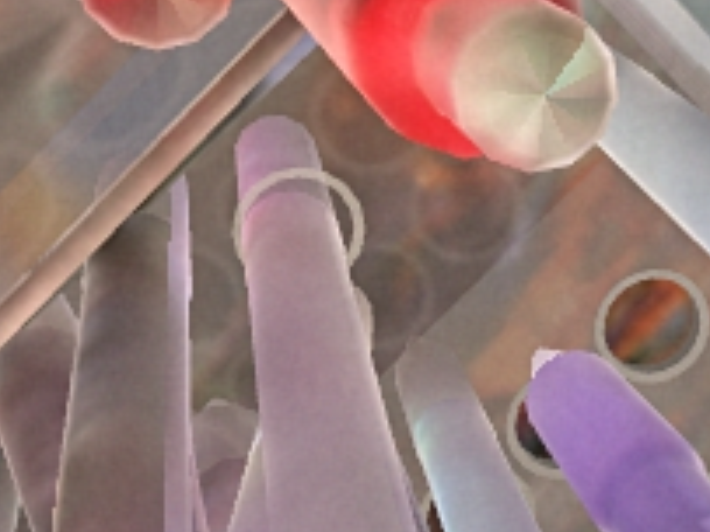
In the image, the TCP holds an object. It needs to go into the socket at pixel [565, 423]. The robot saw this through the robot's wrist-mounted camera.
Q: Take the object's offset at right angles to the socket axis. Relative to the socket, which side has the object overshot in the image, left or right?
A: Left
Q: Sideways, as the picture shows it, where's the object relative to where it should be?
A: Too far left
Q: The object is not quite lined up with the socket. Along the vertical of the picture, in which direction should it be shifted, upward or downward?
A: Downward
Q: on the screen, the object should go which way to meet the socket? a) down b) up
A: a
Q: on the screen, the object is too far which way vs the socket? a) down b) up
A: b
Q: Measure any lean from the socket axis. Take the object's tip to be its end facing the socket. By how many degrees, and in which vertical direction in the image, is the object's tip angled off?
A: 2° down
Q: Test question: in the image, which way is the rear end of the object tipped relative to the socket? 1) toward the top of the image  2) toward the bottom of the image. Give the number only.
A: 1
